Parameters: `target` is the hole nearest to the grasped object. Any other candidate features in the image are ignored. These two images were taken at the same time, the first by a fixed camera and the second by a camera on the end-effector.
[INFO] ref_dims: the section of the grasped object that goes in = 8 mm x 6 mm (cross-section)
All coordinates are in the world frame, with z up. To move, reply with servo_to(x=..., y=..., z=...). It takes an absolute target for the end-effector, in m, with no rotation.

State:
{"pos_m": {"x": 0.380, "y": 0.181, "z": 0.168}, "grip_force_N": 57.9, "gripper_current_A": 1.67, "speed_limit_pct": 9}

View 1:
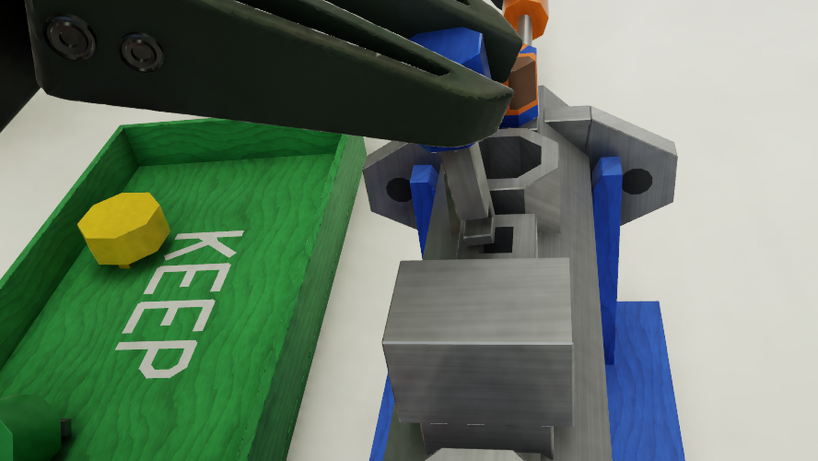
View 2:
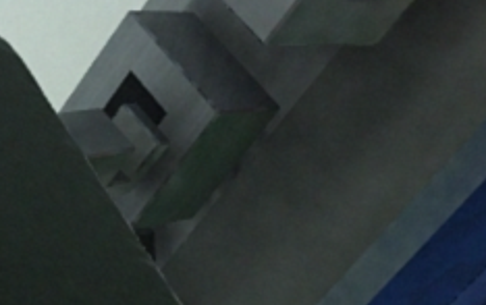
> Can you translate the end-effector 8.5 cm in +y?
servo_to(x=0.380, y=0.266, z=0.168)
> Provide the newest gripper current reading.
1.67 A
